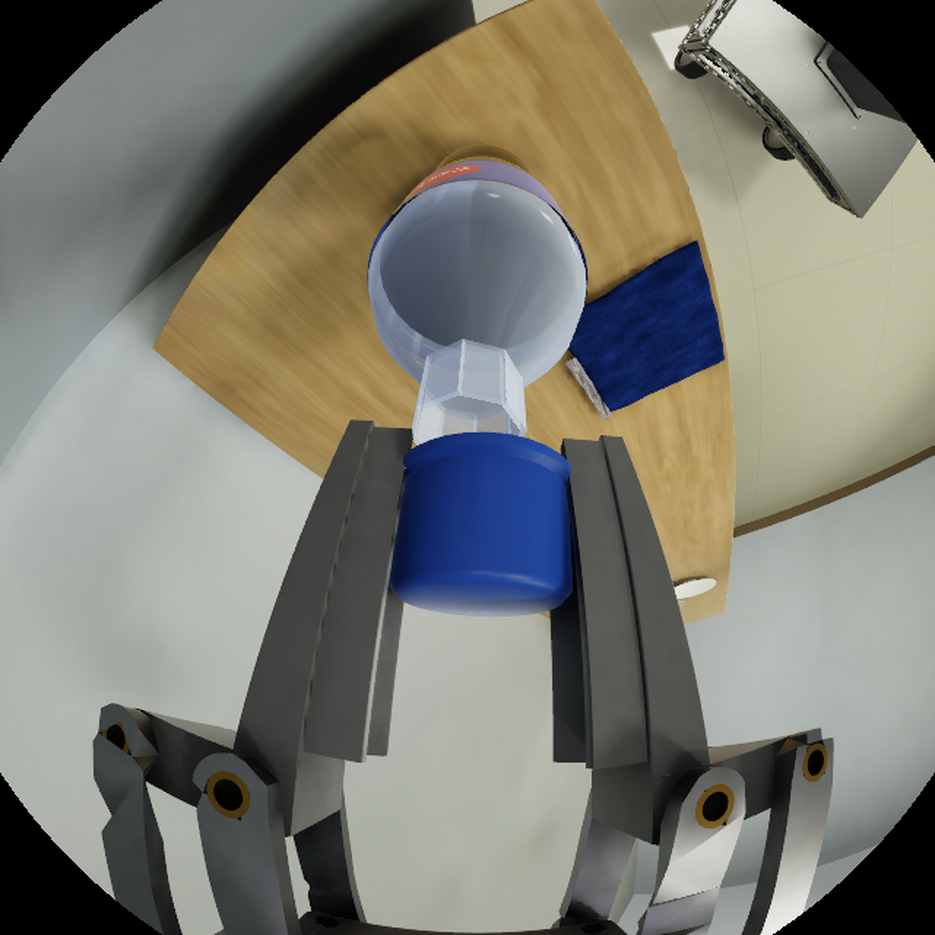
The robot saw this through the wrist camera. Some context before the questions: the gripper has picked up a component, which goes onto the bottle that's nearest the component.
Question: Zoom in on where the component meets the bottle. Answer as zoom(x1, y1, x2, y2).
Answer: zoom(330, 310, 710, 690)
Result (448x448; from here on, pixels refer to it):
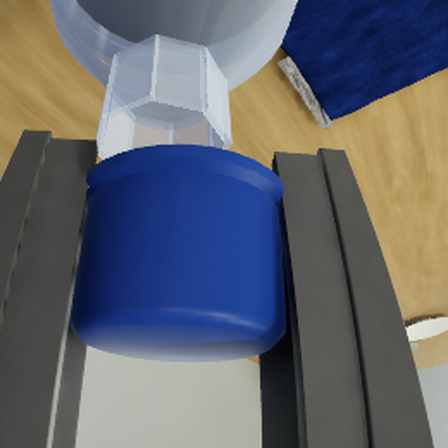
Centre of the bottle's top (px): (160, 147)
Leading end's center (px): (182, 206)
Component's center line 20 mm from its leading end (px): (177, 327)
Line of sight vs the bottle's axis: 48°
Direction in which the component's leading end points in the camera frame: [0.05, -0.86, 0.51]
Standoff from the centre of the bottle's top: 18.9 mm
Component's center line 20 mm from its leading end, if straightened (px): (178, 323)
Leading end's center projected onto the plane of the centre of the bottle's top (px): (184, 123)
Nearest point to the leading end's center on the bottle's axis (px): (155, 227)
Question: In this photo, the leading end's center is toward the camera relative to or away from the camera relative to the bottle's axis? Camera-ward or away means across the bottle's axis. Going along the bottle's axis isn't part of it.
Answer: Toward
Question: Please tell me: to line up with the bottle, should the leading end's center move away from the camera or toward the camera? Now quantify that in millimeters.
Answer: Away, 7.0 mm
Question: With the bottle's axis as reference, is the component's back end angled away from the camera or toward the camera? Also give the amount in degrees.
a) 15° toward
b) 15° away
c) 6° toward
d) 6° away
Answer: d
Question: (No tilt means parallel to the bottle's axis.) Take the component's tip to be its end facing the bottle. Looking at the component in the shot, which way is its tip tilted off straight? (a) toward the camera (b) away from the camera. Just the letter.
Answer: a
